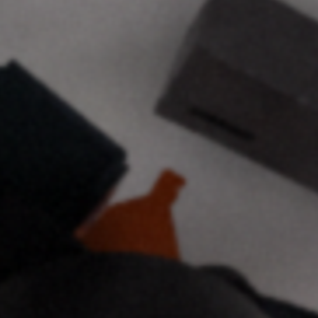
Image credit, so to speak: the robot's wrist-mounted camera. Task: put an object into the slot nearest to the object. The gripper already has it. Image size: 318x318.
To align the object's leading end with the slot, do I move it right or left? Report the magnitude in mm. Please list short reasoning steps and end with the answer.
Leading end at (175, 175), slot at (221, 124)
Gap along the axis ≈ 22.9 mm
Pushed straight in, it lands at (194, 121)
Its miss has a component of 27.2 px left
Scale that way ≈ 3.01 px/mm
Offset = 27.2 / 3.01 = 9.0 mm
Answer: Right, 9.0 mm
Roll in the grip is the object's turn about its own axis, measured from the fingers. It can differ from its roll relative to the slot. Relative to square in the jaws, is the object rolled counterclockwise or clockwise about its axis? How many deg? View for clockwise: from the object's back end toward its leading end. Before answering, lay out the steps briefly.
Across its leading end, its midline runs from (164, 168) to (186, 181)
Square in the fingers, that would run from (165, 167) to (185, 183)
So it's rolled about 12° counterclockwise
Answer: Counterclockwise, 12°
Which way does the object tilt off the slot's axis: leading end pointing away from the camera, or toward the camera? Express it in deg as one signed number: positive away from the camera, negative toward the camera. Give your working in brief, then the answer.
If it were straight, the object would be seen about 57° from end-on
It's seen about 55° from end-on
Its back end leans 57 - 55 = 2° toward the camera, so its leading end points away from the camera
Answer: 2
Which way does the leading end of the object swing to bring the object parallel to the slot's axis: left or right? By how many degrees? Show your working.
Leading end at (175, 175)
30 mm back along its center line: (130, 247)
If it were straight, that would be at (146, 257)
The difference has a component of 17.9 px left
At about 3.46 px/mm, that's 17.9 / 3.46 = 5.2 mm
Its back end leans asin(5.2 / 30) = 10° that way, so its leading end points right
Answer: Left, 10°
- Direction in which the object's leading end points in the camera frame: [0.45, -0.71, 0.54]
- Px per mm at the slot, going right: 3.0
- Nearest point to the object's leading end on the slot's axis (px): (204, 179)
